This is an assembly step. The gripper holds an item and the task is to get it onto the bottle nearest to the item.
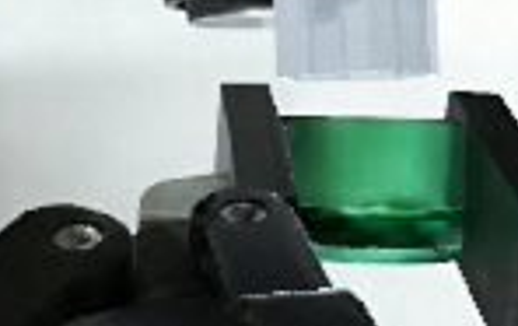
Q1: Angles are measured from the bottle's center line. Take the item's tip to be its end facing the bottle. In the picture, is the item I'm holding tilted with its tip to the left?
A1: No
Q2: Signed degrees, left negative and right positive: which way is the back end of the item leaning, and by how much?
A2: -2°
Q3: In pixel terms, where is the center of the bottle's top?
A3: (357, 77)
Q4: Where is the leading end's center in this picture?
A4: (359, 117)
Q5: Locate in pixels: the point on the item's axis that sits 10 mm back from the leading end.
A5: (358, 185)
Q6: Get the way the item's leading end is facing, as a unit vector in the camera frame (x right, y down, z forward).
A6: [0.02, -1.00, 0.08]
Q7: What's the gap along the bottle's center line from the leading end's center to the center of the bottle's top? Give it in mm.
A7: 6 mm
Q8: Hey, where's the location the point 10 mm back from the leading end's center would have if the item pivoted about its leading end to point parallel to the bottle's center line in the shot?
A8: (361, 185)
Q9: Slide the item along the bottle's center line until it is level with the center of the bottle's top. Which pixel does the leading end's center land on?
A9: (357, 74)
